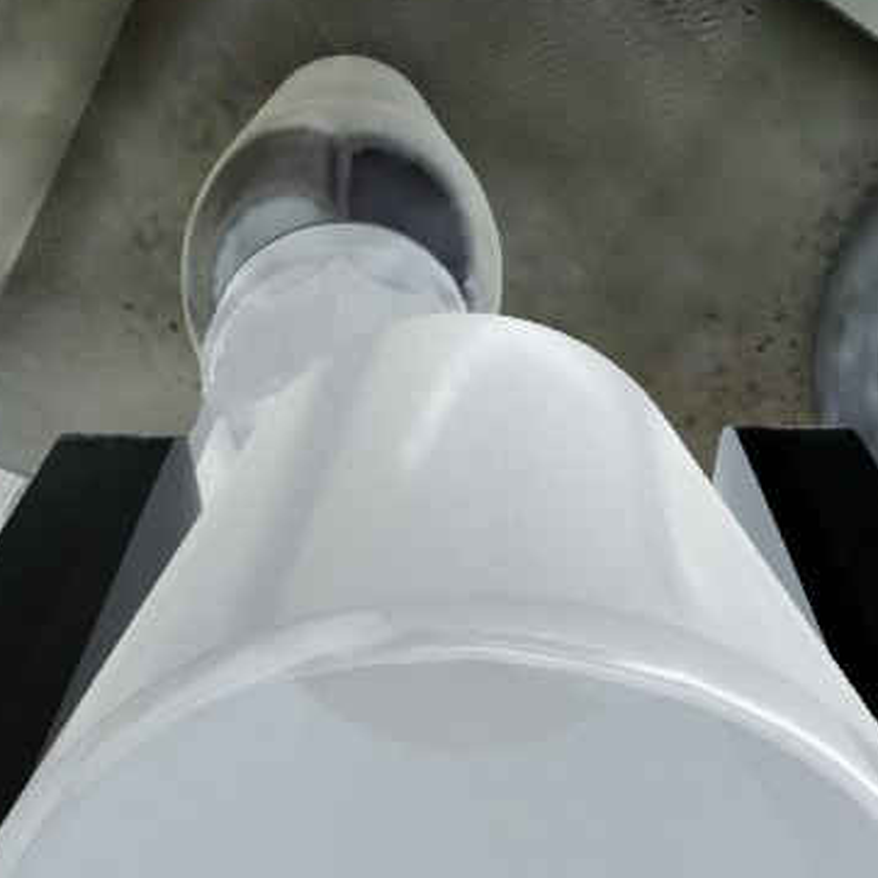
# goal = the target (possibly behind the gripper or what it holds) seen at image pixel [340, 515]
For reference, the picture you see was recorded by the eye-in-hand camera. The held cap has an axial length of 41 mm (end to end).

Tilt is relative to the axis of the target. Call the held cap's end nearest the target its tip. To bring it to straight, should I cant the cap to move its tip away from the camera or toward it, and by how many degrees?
Tip toward the camera, 10°
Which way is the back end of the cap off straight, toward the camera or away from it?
Toward the camera, by 10°.
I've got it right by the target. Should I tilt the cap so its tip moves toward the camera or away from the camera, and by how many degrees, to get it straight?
Tip toward the camera, 10°
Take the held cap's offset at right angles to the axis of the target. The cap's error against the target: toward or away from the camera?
Toward
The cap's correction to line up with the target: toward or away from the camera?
Away
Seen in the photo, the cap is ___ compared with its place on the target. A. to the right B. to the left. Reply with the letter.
A
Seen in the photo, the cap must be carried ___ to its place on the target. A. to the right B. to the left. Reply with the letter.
B
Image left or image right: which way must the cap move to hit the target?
Image left
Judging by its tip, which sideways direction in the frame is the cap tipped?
Right
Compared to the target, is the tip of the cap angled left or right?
Right.
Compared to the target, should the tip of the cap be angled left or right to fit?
Left.
